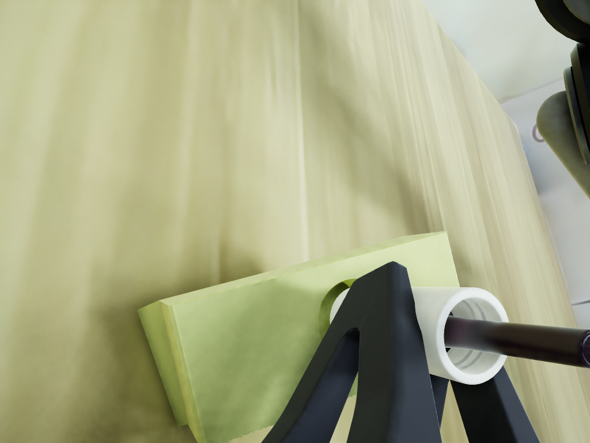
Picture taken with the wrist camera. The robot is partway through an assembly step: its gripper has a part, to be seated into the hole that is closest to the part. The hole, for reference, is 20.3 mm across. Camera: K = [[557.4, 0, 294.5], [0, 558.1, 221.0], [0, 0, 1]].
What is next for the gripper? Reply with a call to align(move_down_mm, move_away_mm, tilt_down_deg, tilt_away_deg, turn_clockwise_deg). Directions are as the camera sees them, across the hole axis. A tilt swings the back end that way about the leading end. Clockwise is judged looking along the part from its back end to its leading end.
align(0.4, 0.1, 1, -5, 0)
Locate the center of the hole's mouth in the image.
[356, 320]
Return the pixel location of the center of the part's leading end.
[357, 318]
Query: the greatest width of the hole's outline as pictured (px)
84
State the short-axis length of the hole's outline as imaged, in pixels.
75
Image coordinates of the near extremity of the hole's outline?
[318, 313]
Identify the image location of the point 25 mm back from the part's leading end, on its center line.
[420, 327]
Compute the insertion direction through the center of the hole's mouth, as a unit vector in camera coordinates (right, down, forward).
[-0.32, 0.09, 0.94]
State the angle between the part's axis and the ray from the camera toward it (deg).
31
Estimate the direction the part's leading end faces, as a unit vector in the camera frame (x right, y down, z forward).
[-0.40, 0.09, 0.91]
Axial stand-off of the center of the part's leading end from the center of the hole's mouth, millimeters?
1 mm
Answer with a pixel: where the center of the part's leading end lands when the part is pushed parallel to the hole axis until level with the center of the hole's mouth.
[356, 318]
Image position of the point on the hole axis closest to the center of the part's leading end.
[358, 320]
